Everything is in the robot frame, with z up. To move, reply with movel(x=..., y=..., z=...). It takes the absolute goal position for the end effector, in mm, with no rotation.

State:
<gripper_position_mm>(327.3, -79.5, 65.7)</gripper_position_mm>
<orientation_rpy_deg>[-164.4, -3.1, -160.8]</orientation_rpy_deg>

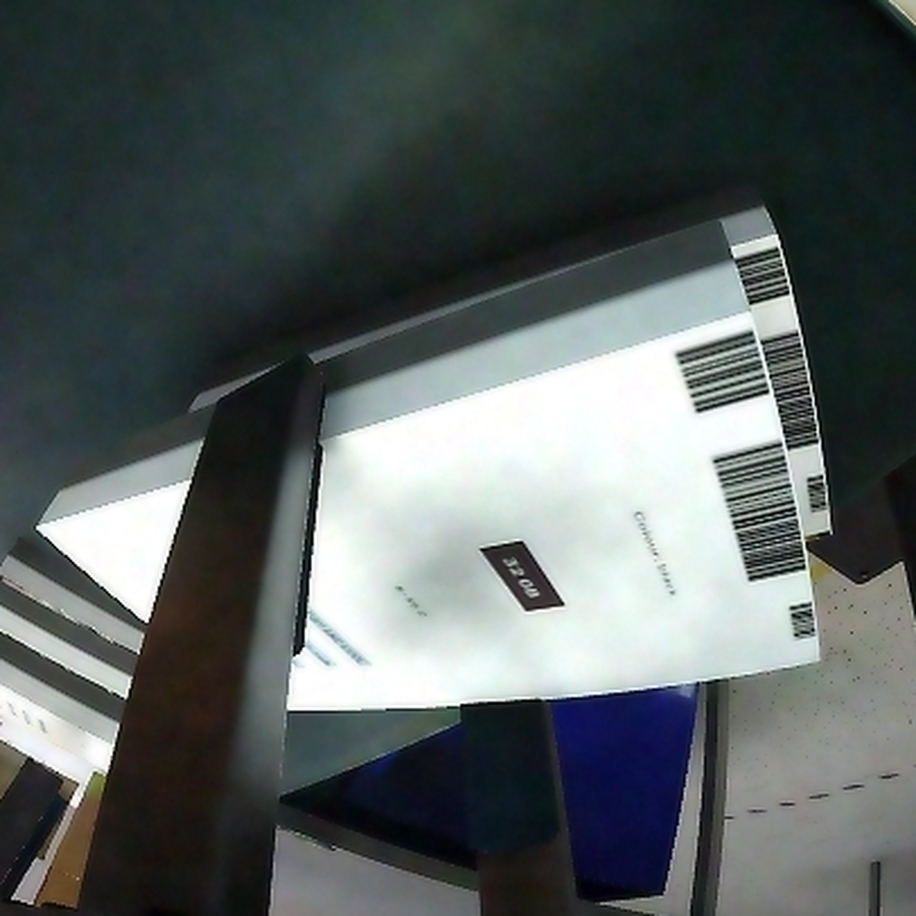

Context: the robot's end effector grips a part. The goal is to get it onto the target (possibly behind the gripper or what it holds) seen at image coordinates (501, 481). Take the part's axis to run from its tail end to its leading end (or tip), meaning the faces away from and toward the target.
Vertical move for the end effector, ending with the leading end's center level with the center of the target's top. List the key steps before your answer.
Now at (327.3, -79.5, 65.7)
Move by (0.0, 0.0, -21.9)
x: 327.3 + 0.0 = 327.3
y: -79.5 + 0.0 = -79.5
z: 65.7 - 21.9 = 43.8
Final answer: movel(x=327.3, y=-79.5, z=43.8)
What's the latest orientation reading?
[-164.4, -3.1, -160.8]
